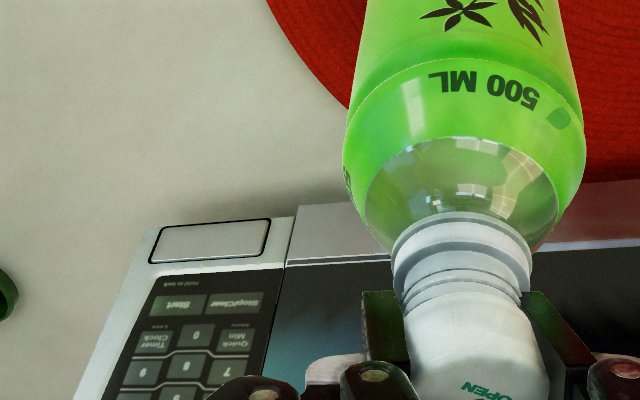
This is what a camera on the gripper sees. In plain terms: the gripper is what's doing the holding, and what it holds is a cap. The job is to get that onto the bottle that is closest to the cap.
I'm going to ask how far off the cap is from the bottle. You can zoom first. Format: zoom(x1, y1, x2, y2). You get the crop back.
zoom(360, 150, 610, 400)
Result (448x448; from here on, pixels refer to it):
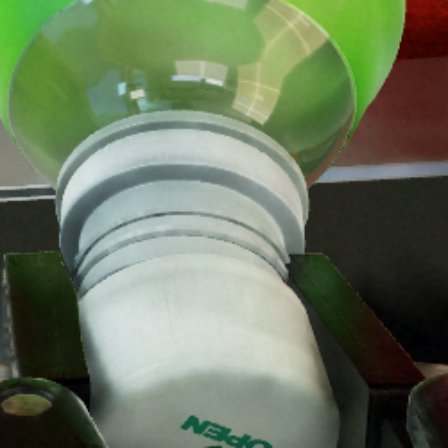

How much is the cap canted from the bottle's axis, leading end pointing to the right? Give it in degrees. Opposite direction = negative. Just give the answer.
-9

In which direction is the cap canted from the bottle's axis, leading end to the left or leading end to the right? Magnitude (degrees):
9° left

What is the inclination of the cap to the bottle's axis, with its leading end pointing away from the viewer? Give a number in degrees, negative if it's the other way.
7

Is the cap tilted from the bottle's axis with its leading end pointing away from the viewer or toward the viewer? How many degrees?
7° away

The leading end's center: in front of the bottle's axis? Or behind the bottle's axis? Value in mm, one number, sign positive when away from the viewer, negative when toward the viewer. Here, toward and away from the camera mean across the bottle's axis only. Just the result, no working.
-2
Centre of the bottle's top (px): (180, 326)
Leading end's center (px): (180, 344)
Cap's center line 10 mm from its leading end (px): (194, 409)
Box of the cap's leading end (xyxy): [53, 248, 308, 430]
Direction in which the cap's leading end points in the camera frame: [0.00, -0.57, 0.82]
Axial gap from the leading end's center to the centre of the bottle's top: 4 mm
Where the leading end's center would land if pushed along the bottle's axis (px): (180, 316)
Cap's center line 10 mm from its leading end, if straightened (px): (180, 416)
